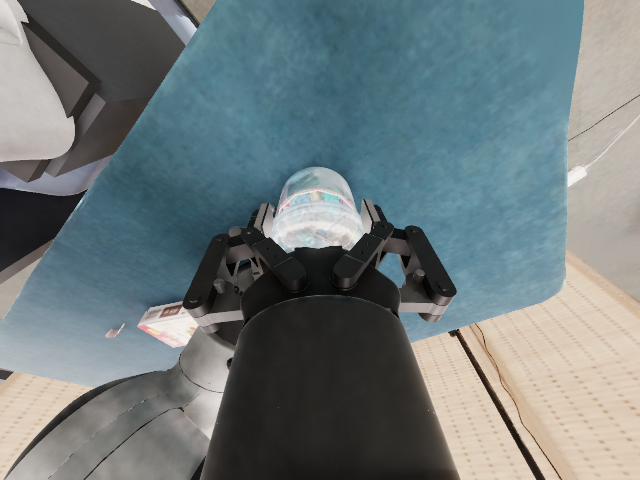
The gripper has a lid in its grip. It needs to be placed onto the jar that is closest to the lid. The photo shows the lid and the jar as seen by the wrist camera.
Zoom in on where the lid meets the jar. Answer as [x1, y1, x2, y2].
[230, 140, 400, 310]
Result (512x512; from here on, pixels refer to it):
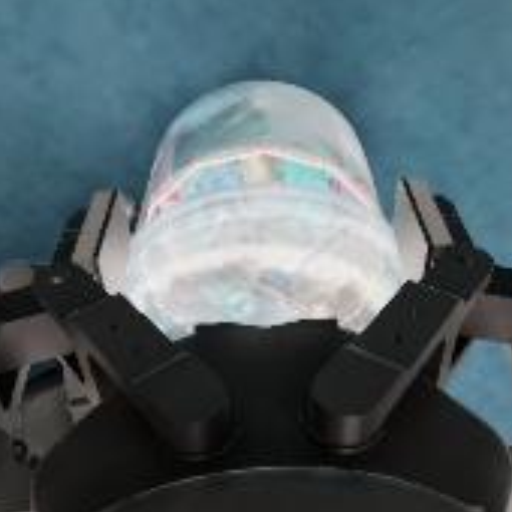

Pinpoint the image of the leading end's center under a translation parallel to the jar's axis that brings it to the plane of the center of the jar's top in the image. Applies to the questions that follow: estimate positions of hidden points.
(263, 256)

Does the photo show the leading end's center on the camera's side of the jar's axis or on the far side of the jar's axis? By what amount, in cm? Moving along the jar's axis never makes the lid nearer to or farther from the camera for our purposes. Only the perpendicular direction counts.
Camera's side, 0.37 cm

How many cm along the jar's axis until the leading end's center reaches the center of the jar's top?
2.36 cm

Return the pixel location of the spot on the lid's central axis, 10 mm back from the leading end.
(265, 317)

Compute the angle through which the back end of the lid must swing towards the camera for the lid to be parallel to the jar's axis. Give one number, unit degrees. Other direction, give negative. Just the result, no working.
12

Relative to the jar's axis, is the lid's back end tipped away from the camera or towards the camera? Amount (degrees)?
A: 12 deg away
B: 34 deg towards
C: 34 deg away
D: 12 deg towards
A

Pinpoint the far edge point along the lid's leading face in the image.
(265, 373)

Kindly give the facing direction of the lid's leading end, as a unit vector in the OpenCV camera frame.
[-0.05, -0.77, 0.63]

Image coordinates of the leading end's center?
(264, 294)

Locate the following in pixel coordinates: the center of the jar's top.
(261, 264)

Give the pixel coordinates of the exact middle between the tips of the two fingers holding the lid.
(260, 204)
